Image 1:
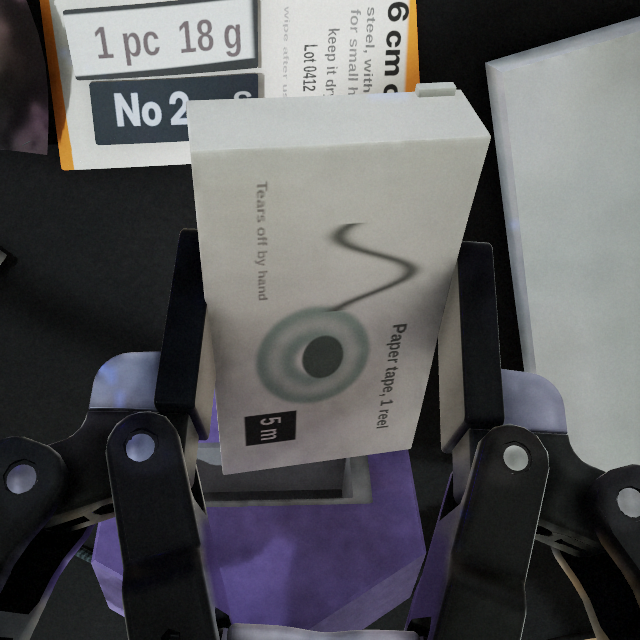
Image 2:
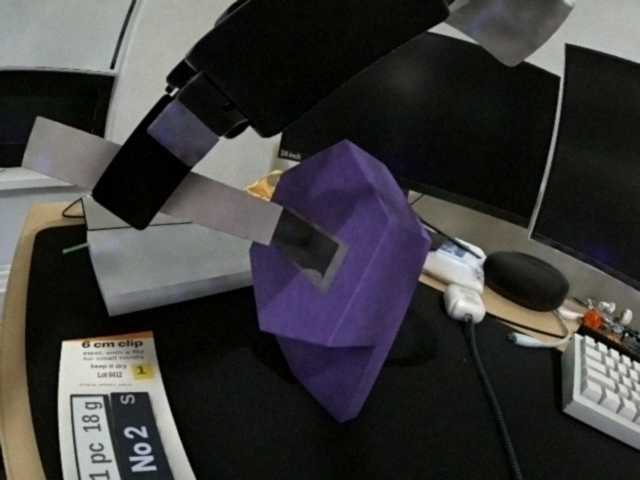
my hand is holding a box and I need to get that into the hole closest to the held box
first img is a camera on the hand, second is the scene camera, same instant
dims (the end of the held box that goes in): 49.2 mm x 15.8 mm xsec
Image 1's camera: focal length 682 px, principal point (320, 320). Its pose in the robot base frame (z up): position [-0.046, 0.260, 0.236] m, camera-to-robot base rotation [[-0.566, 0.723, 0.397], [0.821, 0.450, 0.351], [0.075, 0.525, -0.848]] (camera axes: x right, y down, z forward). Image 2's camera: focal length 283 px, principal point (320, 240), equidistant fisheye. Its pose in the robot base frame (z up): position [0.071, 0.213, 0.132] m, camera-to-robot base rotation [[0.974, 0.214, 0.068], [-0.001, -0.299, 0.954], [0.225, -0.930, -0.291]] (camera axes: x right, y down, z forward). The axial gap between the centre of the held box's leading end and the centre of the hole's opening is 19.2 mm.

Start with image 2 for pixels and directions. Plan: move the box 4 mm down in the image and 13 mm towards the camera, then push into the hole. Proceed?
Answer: No. Roll the box 8° clockwise, as seen from its back end. Then make that move, and slide it straight in.
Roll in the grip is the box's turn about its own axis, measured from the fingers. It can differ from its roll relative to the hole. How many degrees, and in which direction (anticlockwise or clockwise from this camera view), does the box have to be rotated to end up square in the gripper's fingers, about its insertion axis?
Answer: 13°, clockwise
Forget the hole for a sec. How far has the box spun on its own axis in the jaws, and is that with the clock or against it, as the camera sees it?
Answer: 13 degrees against the clock
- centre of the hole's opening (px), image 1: (262, 472)
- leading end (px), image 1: (314, 436)
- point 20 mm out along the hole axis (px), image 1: (261, 431)
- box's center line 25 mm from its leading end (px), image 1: (318, 377)
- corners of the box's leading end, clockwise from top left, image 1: (217, 424), (395, 401), (411, 449), (223, 476)
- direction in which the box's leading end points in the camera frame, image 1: [-0.05, 0.69, 0.72]
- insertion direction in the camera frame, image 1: [-0.06, 0.70, 0.71]
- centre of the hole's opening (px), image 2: (298, 240)
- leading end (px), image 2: (252, 215)
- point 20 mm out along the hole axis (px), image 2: (260, 228)
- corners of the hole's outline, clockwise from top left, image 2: (282, 206), (339, 244), (320, 284), (269, 237)
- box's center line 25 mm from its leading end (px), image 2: (201, 197)
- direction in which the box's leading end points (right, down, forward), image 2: [0.74, 0.25, 0.63]
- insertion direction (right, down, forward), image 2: [0.75, 0.24, 0.62]
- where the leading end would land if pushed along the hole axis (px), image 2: (286, 226)
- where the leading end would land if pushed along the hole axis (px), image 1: (310, 476)
